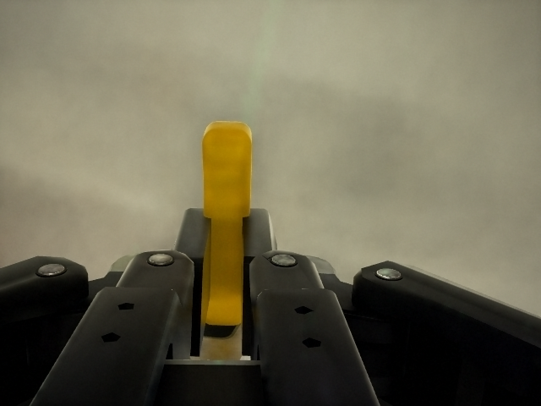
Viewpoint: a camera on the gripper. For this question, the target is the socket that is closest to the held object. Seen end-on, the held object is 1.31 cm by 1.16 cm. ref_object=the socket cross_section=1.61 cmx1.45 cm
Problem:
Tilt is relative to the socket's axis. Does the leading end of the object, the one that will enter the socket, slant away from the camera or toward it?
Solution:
away
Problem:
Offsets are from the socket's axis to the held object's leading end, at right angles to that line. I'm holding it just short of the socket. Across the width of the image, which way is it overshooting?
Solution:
To the right.
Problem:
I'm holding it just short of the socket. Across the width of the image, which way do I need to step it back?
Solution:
To the left.
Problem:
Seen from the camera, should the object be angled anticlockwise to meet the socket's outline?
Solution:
No
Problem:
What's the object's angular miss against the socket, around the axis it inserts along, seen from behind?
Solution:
11 degrees counterclockwise
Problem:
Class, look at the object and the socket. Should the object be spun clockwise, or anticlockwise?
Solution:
clockwise
